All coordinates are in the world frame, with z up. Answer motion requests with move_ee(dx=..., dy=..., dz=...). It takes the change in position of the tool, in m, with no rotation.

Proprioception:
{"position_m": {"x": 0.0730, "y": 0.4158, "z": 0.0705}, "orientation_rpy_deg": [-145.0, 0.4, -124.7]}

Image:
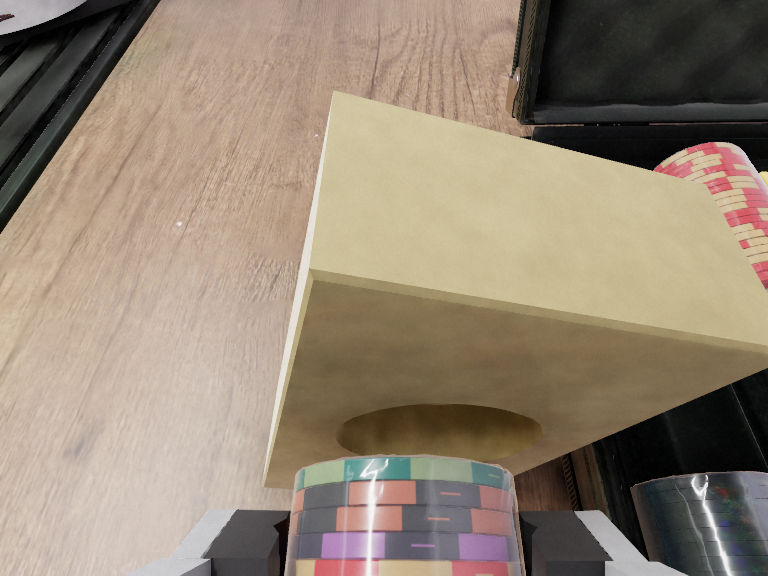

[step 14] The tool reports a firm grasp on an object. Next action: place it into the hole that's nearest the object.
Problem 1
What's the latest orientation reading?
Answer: [-145.0, 0.4, -124.7]
